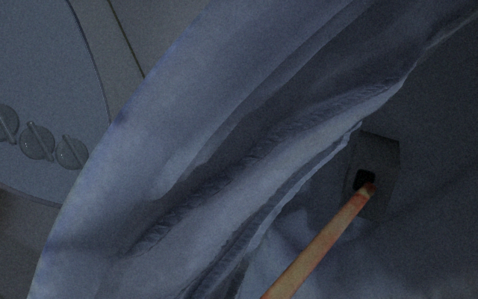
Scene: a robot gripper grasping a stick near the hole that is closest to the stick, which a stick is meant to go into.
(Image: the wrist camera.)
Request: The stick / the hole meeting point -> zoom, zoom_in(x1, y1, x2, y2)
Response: zoom_in(310, 140, 410, 240)
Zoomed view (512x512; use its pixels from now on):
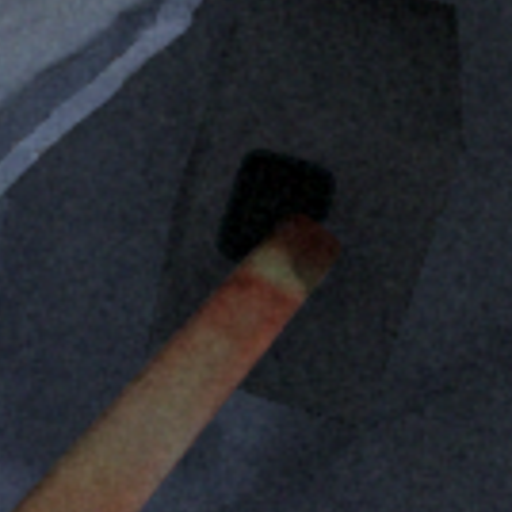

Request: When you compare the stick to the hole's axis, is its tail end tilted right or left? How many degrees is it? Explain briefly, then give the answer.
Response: Leading end at [307, 242]
50 mm back along its center line: [170, 404]
If it were straight, that would be at [289, 472]
The difference has a component of 124.6 px left
At about 11.85 px/mm, that's 124.6 / 11.85 = 10.5 mm
Its tail end leans asin(10.5 / 50) = 12° that way, so its leading end points right
So: 12 degrees left

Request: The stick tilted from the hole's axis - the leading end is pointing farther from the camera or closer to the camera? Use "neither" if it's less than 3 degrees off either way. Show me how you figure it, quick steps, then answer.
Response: Leading end at [307, 242]
50 mm back along its center line: [170, 404]
If it were straight, that would be at [289, 472]
The difference has a component of 45.4 px closer to the camera
At about 10.3 px/mm, that's 45.4 / 10.3 = 4.4 mm
Its tail end leans asin(4.4 / 50) = 5° that way, so its leading end points farther from the camera
So: Farther

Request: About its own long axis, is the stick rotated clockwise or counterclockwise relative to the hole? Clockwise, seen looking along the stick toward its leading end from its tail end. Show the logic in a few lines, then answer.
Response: Across its leading end, its midline runs from [280, 222] to [334, 262]
Matched to the hole, that would run from [276, 229] to [338, 254]
So it's rolled about 16° clockwise
So: Clockwise

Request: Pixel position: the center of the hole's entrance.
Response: [275, 213]

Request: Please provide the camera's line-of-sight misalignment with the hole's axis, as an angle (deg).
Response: 23

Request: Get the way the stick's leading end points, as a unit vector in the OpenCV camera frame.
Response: [0.45, -0.22, 0.86]

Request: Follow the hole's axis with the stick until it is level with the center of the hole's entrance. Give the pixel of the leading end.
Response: [308, 229]

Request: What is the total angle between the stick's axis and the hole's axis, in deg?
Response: 13

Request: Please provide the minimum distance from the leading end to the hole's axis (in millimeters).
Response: 3.8
